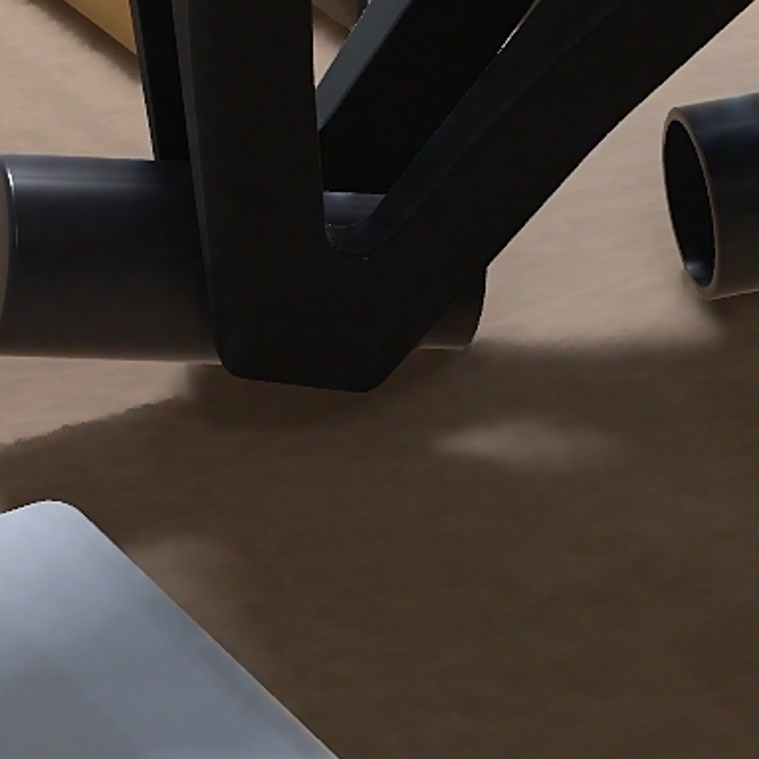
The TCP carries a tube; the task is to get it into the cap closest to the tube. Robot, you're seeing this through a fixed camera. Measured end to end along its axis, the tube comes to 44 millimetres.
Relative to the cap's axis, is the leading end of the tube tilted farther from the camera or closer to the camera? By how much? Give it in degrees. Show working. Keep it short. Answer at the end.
If it were straight, the tube would be seen about 78° from end-on
It's seen about 71° from end-on
Its rear end leans 78 - 71 = 7° closer to the camera, so its leading end points farther from the camera
Final answer: farther, 7 deg
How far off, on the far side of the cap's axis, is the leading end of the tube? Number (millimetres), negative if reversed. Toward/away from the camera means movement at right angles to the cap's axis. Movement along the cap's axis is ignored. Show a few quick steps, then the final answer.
Leading end at (462, 273), cap at (689, 203)
Gap along the axis ≈ 21.9 mm
Pushed straight in, it lands at (697, 229)
Its miss has a component of 2.6 px closer to the camera
Scale that way ≈ 2.64 px/mm
Offset = 2.6 / 2.64 = 1.0 mm
Final answer: -1.0
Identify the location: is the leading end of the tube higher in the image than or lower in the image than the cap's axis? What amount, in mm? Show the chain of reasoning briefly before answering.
Leading end at (462, 273), cap at (689, 203)
Gap along the axis ≈ 21.9 mm
Pushed straight in, it lands at (697, 229)
Its miss has a component of 26.8 px down in the image
Scale that way ≈ 11.11 px/mm
Offset = 26.8 / 11.11 = 2.4 mm
Final answer: lower, 2.4 mm
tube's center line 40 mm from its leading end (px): (25, 255)
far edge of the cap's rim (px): (669, 207)
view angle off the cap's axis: 76 deg
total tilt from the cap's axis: 15 deg
